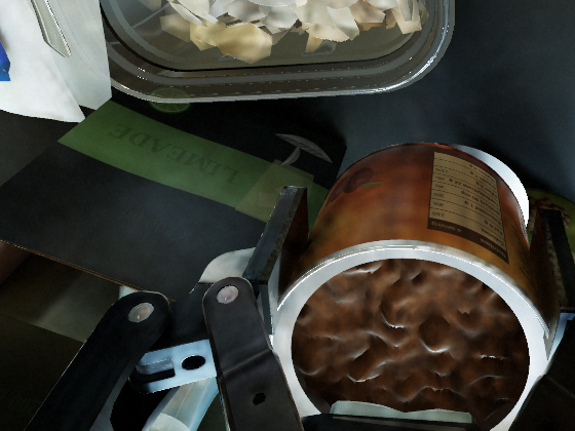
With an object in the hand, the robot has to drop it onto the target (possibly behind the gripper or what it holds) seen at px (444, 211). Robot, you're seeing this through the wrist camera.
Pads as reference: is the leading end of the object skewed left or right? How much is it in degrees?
1 degree right
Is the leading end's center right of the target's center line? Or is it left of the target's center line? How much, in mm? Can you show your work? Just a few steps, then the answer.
Leading end at (421, 236), target at (444, 211)
Gap along the axis ≈ 12.5 mm
Pushed straight on, it lands at (423, 213)
Its miss has a component of 20.7 px left
Scale that way ≈ 2.32 px/mm
Offset = 20.7 / 2.32 = 8.9 mm
Final answer: 8.9 mm left
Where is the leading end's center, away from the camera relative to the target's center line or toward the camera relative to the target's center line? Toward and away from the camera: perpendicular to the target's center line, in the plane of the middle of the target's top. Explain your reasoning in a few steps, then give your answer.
Leading end at (421, 236), target at (444, 211)
Gap along the axis ≈ 12.5 mm
Pushed straight on, it lands at (423, 213)
Its miss has a component of 4.0 px away from the camera
Scale that way ≈ 1.75 px/mm
Offset = 4.0 / 1.75 = 2.3 mm
Final answer: Away
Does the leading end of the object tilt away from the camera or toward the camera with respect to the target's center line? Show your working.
If it were straight, the object would be seen about 47° from end-on
It's seen about 37° from end-on
Its tail end leans 47 - 37 = 10° toward the camera, so its leading end points away from the camera
Final answer: Away
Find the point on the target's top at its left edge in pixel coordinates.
(361, 204)
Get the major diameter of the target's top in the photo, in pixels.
167
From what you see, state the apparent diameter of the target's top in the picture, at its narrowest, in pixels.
126
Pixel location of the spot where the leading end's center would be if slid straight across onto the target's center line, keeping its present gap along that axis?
(443, 234)
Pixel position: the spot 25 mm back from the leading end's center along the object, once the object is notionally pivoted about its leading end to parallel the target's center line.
(416, 290)
